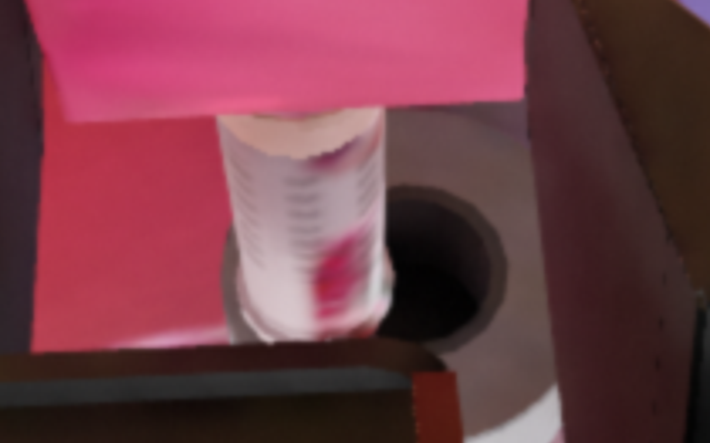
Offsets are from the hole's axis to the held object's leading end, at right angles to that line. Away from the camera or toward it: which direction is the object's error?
Toward the camera.
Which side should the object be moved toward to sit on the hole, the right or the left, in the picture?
right
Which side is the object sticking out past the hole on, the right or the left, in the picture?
left
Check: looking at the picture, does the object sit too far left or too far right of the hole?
Too far left
